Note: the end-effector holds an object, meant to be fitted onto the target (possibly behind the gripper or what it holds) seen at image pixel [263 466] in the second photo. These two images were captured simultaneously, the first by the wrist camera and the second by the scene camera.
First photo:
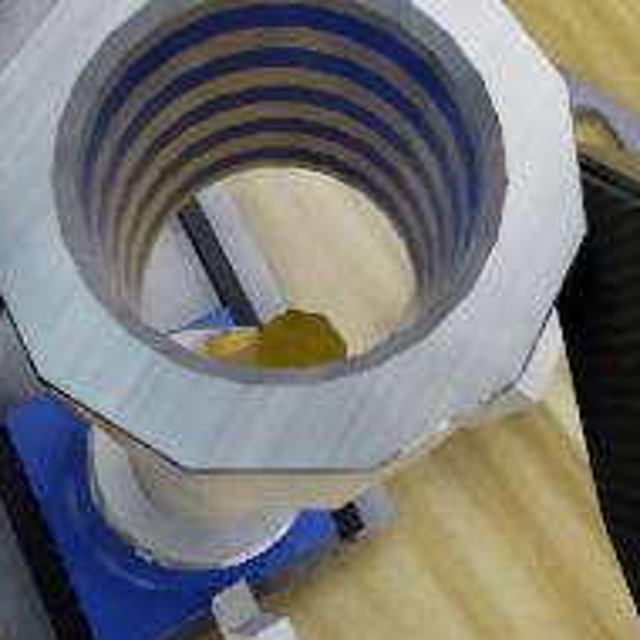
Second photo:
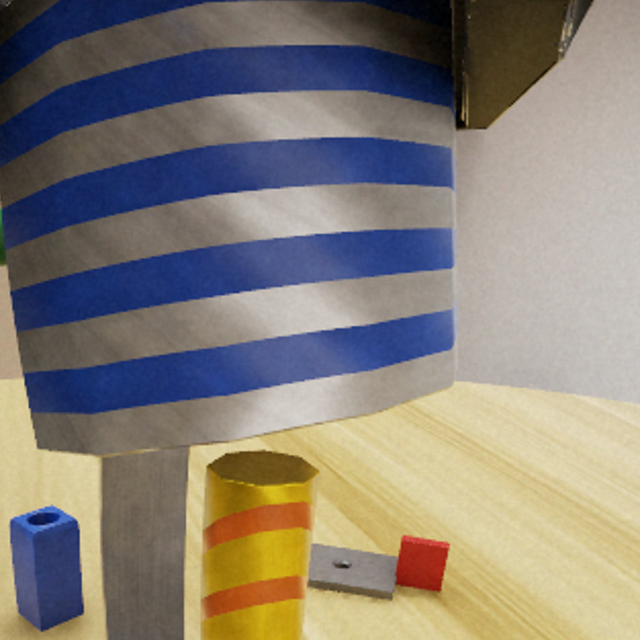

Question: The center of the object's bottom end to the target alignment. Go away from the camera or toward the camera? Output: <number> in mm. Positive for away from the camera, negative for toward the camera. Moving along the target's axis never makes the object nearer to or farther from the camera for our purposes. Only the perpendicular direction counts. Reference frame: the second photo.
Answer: -6.3
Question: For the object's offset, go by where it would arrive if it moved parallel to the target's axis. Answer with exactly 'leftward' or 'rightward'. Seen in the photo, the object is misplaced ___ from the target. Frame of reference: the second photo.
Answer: leftward
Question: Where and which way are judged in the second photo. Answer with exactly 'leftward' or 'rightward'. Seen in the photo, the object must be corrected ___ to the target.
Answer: rightward
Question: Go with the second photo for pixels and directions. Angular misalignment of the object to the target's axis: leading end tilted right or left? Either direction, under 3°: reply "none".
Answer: right
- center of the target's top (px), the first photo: (302, 357)
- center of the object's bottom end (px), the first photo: (279, 297)
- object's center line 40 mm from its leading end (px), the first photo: (280, 173)
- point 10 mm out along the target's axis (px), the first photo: (323, 338)
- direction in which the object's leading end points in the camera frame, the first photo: [-0.01, 0.42, 0.91]
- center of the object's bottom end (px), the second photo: (245, 390)
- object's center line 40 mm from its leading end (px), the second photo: (226, 35)
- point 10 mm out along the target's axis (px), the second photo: (274, 374)
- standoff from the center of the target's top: 6.7 mm
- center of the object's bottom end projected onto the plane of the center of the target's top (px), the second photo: (239, 447)
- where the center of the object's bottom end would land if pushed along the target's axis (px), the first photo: (267, 311)
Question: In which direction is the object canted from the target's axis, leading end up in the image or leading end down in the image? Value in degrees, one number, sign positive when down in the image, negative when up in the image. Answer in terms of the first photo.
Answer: -1
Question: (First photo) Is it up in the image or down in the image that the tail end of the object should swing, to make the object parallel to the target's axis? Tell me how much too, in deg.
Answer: up, 1°
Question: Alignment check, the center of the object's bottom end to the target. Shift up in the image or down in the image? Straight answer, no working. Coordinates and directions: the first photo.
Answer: down
